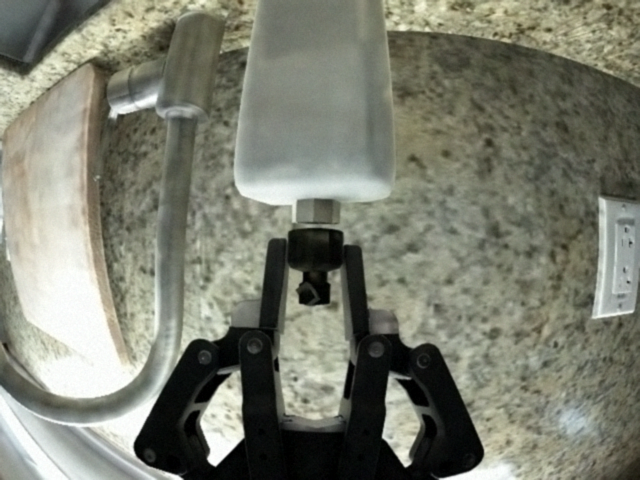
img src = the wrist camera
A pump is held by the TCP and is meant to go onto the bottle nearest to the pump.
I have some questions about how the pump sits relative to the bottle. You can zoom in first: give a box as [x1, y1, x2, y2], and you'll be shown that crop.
[240, 200, 370, 330]
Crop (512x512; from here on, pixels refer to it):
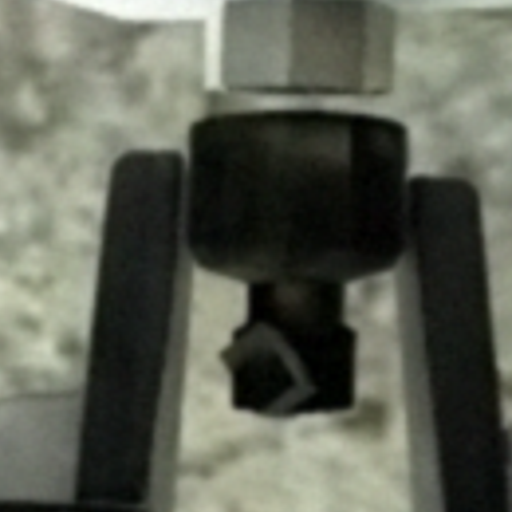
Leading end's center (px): (299, 125)
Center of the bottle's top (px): (298, 91)
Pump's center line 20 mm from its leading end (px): (294, 313)
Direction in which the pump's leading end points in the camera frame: [0.03, -1.00, 0.10]
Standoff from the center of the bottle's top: 4 mm
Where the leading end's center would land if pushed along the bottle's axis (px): (300, 92)
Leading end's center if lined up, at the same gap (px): (297, 125)
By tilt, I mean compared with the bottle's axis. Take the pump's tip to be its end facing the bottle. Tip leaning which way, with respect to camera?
Away from the camera.
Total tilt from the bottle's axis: 7 deg
